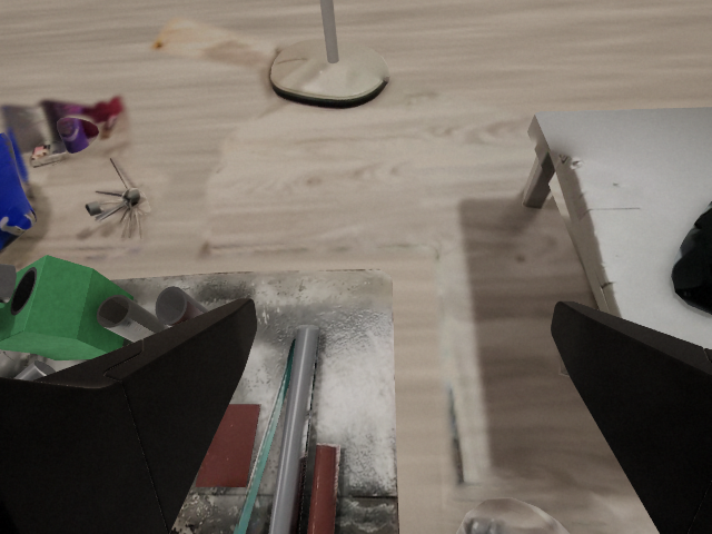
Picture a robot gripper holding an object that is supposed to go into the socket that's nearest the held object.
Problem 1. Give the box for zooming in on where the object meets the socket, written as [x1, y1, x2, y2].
[0, 230, 120, 350]
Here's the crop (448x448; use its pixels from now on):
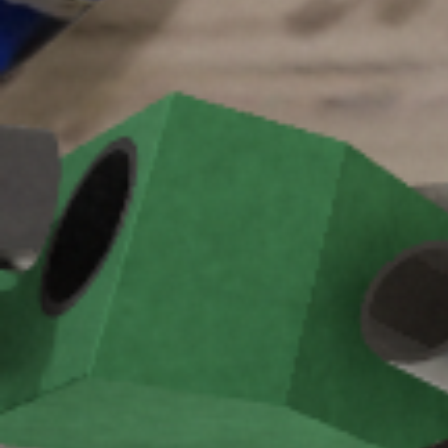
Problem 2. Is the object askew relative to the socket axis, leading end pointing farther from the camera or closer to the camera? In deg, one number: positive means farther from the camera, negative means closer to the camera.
-0.3
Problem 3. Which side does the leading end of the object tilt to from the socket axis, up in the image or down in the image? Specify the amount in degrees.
11.2° up
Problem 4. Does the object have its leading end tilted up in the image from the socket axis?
Yes
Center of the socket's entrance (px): [88, 225]
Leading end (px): [35, 200]
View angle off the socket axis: 74.5°
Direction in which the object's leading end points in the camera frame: [0.55, 0.13, 0.82]
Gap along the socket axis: 11 mm
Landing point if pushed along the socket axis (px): [93, 213]
